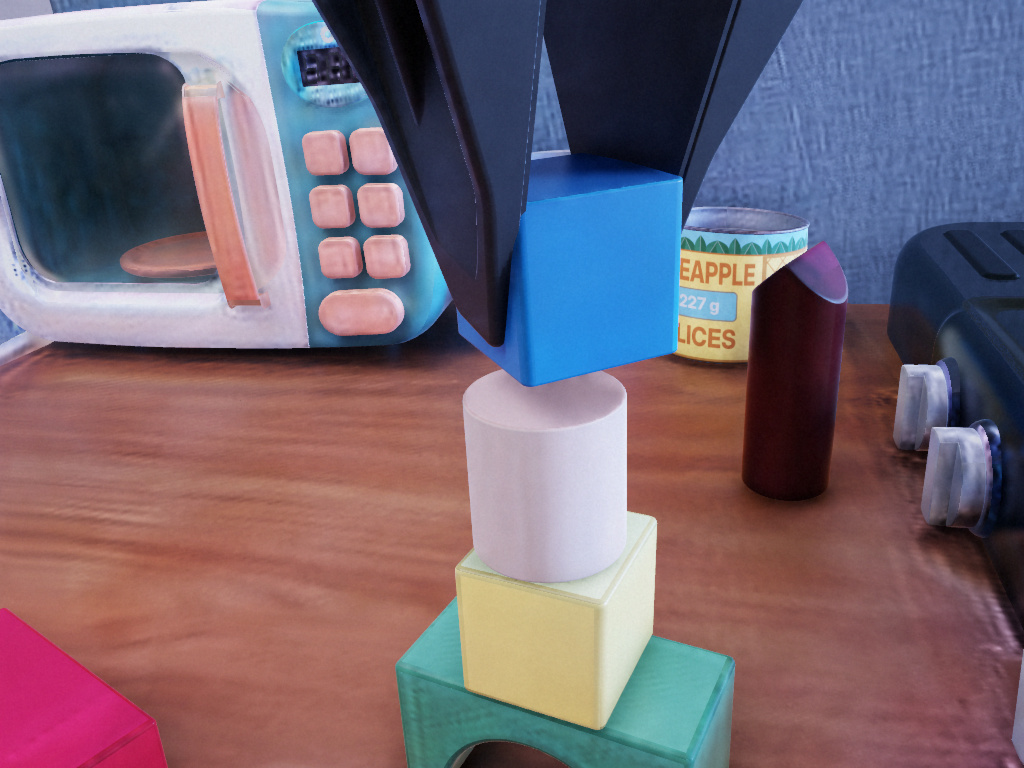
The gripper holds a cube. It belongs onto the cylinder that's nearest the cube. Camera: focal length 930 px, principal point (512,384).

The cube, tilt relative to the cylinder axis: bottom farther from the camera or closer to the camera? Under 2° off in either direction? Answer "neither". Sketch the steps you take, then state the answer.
If it were straight, the cube would be seen about 69° from end-on
It's seen about 68° from end-on
Its upper end leans 69 - 68 = 1° closer to the camera, so its bottom points farther from the camera
=> neither
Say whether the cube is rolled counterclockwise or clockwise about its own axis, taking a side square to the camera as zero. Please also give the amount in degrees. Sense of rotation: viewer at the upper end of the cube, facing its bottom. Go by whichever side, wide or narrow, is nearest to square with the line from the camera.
counterclockwise, 27°
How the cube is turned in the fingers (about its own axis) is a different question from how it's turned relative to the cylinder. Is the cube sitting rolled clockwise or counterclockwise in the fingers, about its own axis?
clockwise
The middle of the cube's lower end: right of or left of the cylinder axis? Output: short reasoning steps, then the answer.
Bottom at (564,341), cylinder at (544,393)
Gap along the axis ≈ 8.1 mm
Pushed straight on, it lands at (565,384)
Its miss has a component of 21.7 px right
Scale that way ≈ 5.7 px/mm
Offset = 21.7 / 5.7 = 3.8 mm
=> right
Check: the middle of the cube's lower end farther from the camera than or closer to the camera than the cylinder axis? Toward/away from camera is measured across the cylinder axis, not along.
farther
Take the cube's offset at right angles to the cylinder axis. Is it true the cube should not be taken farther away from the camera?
Yes
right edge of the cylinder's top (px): (627,390)
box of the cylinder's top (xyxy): [462, 361, 626, 428]
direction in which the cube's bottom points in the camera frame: [0.05, 0.91, 0.41]
